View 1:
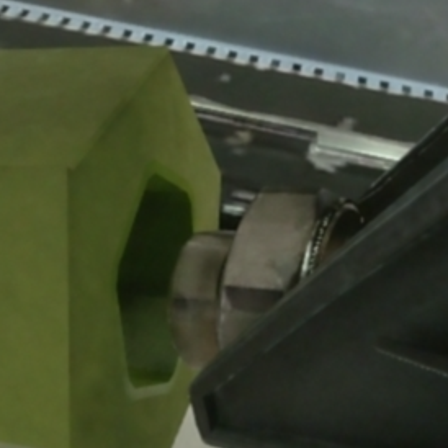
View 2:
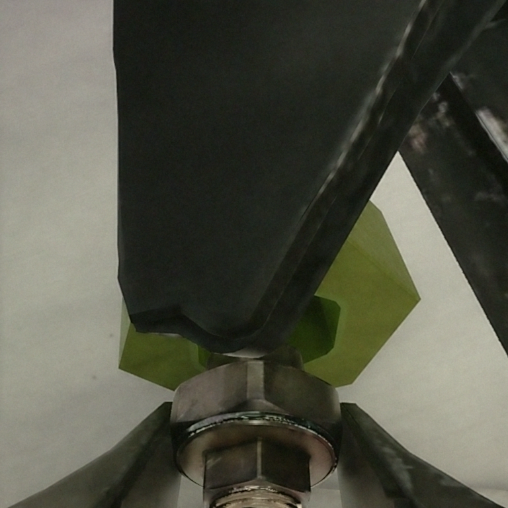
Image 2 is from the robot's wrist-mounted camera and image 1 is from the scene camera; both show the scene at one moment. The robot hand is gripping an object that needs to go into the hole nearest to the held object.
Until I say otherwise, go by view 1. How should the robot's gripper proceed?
Tilt the object's back end 9 deg away from the camera, pivoting on its leading end. Move the object 2 mm up in the image and 4 mm away from the camera. Then push it straight in.
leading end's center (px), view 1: [197, 297]
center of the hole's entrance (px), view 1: [162, 285]
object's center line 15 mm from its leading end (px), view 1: [269, 304]
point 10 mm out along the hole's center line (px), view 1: [209, 289]
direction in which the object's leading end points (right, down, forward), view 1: [-0.88, -0.14, 0.46]
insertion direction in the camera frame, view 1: [-0.94, -0.12, 0.32]
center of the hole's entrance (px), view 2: [267, 336]
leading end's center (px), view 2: [256, 363]
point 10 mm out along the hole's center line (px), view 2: [272, 366]
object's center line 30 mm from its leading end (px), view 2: [255, 470]
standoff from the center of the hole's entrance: 9 mm
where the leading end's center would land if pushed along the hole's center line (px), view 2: [252, 337]
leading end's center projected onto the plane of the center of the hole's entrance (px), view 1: [154, 293]
